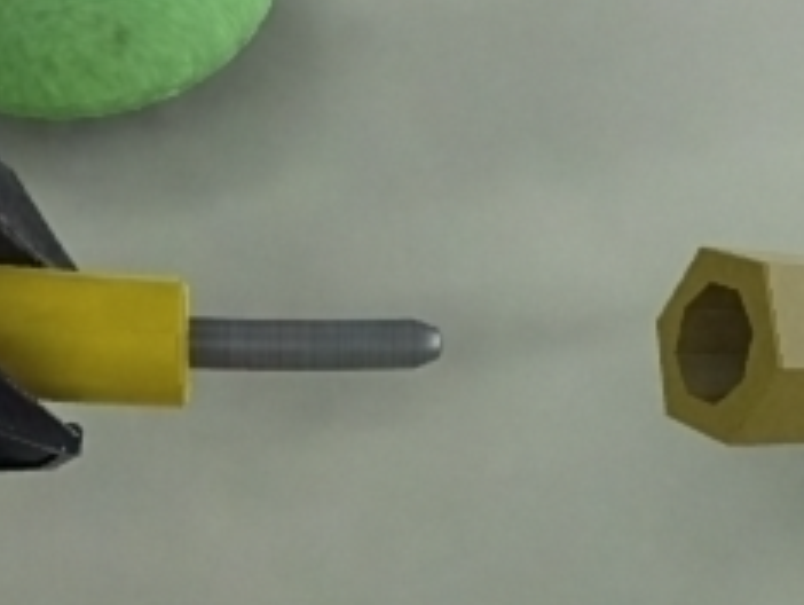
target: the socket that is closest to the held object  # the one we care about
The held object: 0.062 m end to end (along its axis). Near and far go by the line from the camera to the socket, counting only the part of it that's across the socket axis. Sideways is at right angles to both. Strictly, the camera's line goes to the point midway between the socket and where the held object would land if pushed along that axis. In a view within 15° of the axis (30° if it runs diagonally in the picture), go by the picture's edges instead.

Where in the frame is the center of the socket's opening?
(712, 343)
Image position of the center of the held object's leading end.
(439, 342)
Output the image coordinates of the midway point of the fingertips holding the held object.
(75, 379)
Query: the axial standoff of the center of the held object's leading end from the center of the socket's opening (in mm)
35 mm
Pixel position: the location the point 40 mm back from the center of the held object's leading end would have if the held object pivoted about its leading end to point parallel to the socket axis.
(84, 282)
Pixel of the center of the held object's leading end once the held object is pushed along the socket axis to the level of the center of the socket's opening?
(693, 362)
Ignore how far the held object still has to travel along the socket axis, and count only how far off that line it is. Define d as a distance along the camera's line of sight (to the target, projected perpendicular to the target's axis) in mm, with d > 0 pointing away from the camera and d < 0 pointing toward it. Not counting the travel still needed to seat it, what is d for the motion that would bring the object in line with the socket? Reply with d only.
-4
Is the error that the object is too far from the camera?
Yes
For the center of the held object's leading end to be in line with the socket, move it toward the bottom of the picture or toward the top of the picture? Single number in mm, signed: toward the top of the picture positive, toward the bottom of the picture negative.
3
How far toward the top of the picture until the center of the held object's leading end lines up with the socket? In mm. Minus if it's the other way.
3
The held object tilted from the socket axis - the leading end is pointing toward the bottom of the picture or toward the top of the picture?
Up
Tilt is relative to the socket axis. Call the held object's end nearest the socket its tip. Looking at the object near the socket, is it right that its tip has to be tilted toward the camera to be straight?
No
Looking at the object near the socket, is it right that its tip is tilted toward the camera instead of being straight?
Yes
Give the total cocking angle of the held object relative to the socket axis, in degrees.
15°
